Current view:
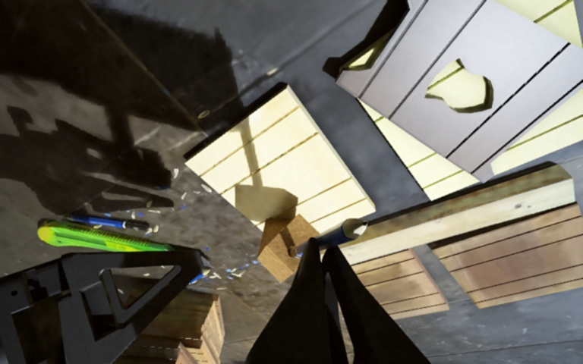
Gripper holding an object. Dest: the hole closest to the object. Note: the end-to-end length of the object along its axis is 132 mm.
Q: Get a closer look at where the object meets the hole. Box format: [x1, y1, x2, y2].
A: [240, 210, 340, 310]
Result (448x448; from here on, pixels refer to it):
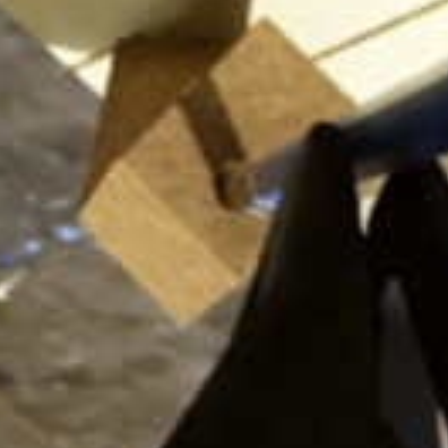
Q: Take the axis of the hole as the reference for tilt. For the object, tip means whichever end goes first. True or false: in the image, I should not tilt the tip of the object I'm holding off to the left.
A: False
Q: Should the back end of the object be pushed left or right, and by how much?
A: Right, 6.2°
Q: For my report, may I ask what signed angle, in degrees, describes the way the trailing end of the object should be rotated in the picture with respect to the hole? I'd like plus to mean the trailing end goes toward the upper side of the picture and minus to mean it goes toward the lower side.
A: +11.6°
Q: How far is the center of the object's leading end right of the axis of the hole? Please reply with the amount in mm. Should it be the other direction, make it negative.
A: 1.2
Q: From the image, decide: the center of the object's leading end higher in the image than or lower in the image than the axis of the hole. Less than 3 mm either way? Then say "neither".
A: neither
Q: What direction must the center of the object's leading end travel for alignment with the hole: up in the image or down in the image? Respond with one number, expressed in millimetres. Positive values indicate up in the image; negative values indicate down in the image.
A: 1.3
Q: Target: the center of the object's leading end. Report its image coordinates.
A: (245, 193)
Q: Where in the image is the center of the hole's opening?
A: (237, 186)
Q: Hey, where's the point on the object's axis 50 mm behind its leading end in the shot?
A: (312, 164)
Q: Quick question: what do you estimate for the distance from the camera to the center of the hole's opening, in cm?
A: 22.4 cm
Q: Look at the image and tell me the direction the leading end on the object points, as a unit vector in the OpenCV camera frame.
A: [-0.17, 0.31, 0.94]
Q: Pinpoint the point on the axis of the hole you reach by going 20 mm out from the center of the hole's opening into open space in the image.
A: (272, 151)
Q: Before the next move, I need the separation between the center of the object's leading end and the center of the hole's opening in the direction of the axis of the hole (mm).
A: 1.0 mm
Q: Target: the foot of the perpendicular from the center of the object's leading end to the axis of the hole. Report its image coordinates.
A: (238, 185)
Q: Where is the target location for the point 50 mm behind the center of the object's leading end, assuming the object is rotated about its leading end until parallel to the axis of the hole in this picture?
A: (350, 92)
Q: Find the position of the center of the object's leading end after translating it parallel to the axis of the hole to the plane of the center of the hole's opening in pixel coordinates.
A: (244, 195)
